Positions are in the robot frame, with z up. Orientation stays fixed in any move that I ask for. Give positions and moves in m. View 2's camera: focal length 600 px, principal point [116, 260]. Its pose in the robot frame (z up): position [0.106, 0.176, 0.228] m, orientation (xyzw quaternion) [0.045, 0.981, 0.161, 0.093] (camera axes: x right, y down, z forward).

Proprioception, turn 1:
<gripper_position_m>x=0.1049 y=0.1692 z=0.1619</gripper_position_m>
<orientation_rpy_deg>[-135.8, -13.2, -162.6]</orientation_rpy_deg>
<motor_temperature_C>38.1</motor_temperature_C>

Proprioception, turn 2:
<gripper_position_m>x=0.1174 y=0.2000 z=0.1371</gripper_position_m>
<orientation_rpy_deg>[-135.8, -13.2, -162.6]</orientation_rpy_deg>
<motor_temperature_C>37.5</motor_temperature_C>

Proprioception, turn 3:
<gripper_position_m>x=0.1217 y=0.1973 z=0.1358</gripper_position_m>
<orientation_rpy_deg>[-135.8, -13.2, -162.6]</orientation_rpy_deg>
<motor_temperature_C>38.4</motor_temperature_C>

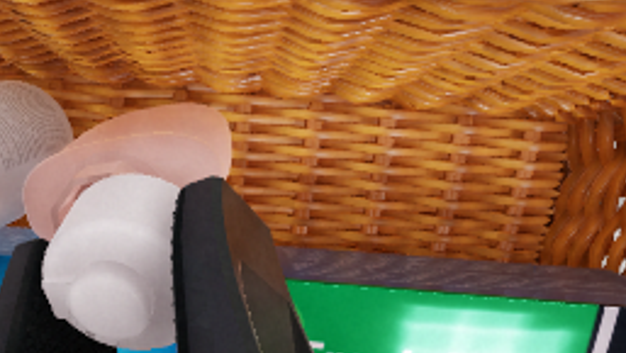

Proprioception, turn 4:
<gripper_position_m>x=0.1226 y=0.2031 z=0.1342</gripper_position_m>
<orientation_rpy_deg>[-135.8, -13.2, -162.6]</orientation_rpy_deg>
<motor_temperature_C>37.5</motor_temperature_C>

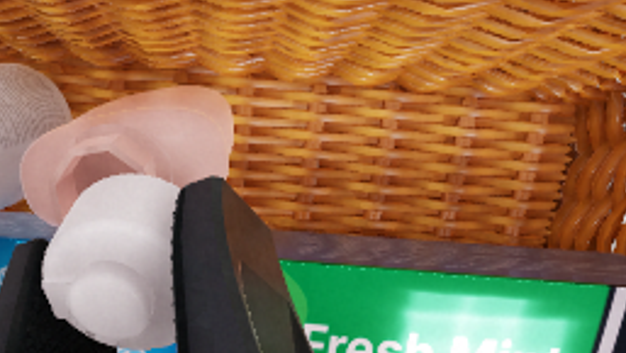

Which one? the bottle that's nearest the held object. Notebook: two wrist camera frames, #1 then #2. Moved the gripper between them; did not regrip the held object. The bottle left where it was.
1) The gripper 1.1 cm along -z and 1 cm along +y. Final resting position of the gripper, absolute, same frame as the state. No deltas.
x=0.1226 y=0.2131 z=0.1232
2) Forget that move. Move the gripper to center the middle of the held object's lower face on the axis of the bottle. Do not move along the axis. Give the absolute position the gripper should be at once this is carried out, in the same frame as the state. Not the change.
x=0.1320 y=0.1982 z=0.1342
